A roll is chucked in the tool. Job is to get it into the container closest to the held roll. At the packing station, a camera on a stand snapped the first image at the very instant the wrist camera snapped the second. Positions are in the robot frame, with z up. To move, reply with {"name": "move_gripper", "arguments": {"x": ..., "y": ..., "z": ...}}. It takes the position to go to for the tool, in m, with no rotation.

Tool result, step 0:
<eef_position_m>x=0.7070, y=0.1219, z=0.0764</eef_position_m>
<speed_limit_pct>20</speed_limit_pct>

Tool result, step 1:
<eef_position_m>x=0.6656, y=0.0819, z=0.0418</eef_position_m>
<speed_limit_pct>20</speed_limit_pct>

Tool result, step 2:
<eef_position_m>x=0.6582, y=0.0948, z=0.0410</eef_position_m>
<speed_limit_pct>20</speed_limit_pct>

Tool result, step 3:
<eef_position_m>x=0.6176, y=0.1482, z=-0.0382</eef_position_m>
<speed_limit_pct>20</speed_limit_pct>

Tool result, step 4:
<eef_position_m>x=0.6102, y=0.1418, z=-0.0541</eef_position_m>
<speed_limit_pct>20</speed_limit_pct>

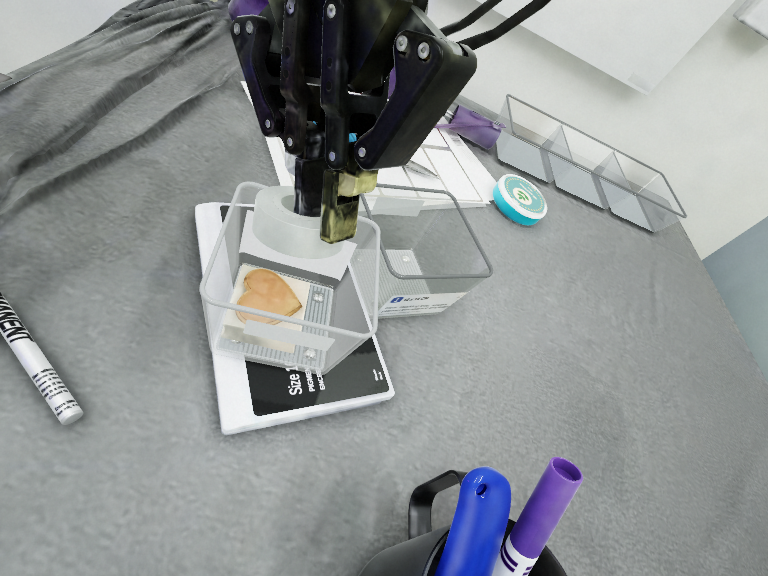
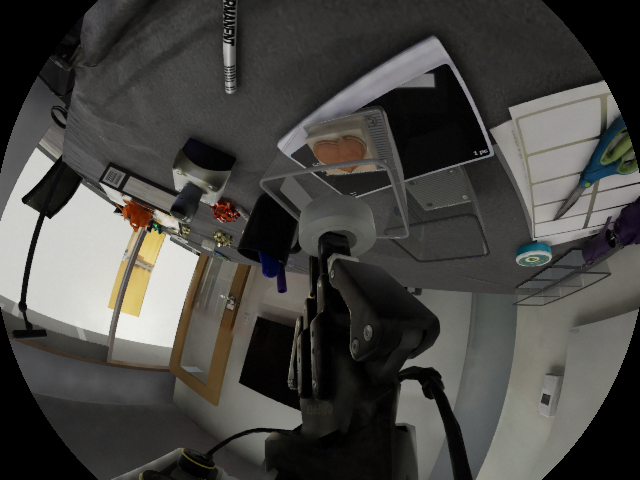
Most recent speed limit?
20%
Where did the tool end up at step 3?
x=0.6176, y=0.1482, z=-0.0382
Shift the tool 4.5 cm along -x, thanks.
{"name": "move_gripper", "arguments": {"x": 0.5652, "y": 0.1418, "z": -0.0541}}
